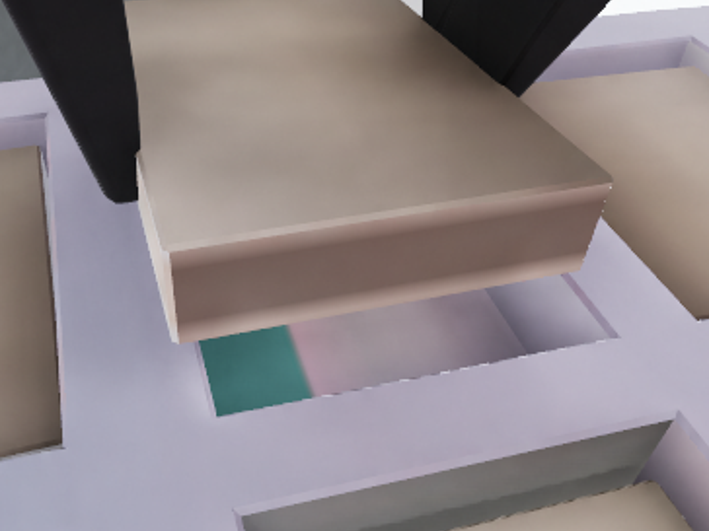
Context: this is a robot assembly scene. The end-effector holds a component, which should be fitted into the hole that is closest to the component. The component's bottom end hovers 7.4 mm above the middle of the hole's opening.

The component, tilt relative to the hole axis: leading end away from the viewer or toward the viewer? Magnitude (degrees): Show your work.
If it were straight, the component would be seen about 57° from end-on
It's seen about 60° from end-on
Its rear end leans 60 - 57 = 3° away from the viewer, so its leading end points toward the viewer
Answer: toward, 3°
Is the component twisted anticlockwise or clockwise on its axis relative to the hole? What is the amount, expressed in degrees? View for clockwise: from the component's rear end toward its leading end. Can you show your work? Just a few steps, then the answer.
Across its leading end, its midline runs from (131, 180) to (453, 137)
Matched to the hole, that would run from (131, 178) to (455, 138)
So it's rolled about 1° anticlockwise
Answer: anticlockwise, 1°
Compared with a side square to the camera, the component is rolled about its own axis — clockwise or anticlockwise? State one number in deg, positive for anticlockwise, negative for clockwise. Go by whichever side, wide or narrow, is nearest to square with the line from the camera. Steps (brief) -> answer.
Across its leading end, its midline runs from (131, 180) to (453, 137)
Square to the camera, that would run from (133, 152) to (469, 163)
So it's rolled about 18° anticlockwise
Answer: 18
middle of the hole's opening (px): (333, 199)
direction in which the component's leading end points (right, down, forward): [-0.01, 0.76, 0.65]
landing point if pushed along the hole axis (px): (298, 210)
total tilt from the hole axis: 3°
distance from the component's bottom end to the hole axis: 4.9 mm
